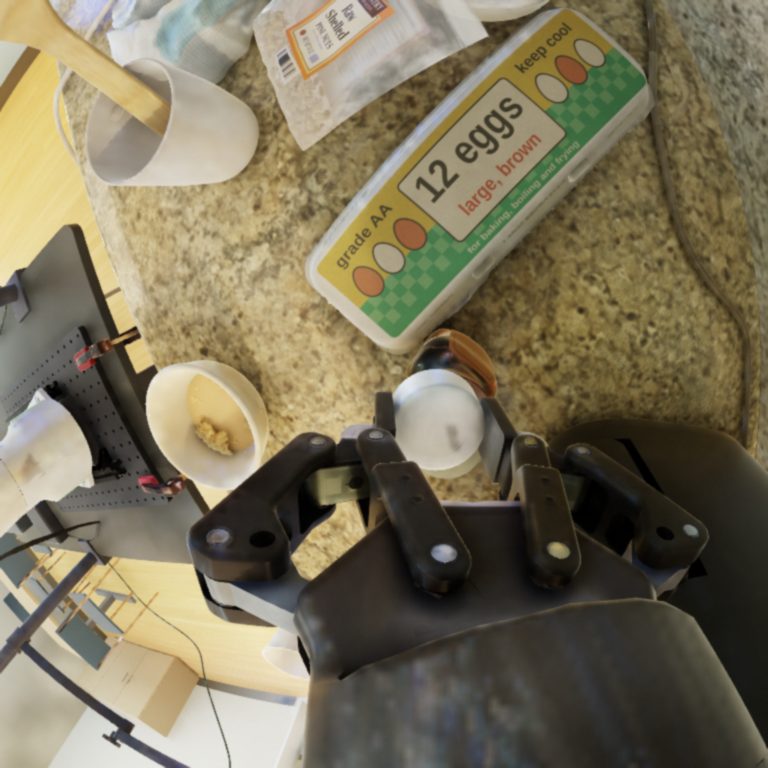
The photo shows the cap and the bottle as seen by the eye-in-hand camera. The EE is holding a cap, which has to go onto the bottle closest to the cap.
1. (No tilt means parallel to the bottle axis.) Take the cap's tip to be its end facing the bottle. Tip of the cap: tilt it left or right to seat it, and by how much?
Right by 10°

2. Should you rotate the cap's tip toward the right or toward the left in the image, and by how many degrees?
Toward the right, 10°

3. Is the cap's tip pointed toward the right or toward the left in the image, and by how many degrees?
Toward the left, 10°

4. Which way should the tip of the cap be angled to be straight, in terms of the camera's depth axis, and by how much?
Toward the camera, 7°

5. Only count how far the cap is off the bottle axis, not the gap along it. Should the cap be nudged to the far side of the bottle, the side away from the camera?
Yes

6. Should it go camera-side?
No.

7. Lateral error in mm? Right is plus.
-8 mm
